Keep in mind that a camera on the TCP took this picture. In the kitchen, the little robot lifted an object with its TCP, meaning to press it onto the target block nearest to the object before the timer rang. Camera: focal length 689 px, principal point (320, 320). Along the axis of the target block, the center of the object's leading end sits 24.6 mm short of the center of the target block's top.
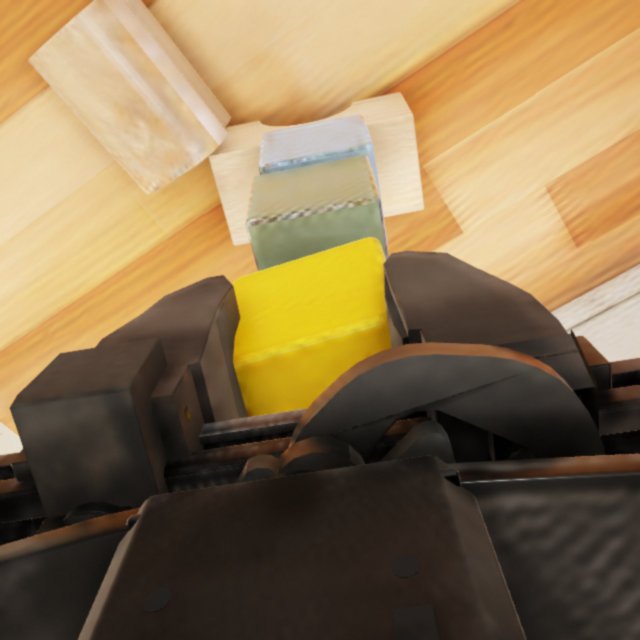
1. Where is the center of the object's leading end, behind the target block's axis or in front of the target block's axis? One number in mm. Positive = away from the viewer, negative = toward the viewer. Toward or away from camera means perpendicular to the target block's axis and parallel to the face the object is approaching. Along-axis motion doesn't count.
-1.7

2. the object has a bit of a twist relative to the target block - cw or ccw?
ccw

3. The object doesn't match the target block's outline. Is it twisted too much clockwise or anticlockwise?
anticlockwise

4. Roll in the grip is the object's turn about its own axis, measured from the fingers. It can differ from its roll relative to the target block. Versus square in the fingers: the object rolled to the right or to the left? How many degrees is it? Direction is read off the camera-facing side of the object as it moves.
9 degrees left

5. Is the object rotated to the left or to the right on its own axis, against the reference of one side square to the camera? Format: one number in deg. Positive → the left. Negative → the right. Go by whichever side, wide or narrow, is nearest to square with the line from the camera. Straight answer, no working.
+15

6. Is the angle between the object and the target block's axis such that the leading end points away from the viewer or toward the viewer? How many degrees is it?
1 degree away

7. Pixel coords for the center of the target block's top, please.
(324, 269)

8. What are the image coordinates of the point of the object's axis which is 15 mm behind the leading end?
(329, 363)

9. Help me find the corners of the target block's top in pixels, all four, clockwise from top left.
(243, 222), (380, 196), (398, 312), (273, 334)

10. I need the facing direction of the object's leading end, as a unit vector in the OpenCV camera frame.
[-0.03, -0.52, 0.86]

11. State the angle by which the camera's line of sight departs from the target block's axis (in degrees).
27

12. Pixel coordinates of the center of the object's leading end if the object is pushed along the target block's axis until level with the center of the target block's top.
(322, 262)

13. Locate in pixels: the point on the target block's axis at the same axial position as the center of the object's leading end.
(329, 327)

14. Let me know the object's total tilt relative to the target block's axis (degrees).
1
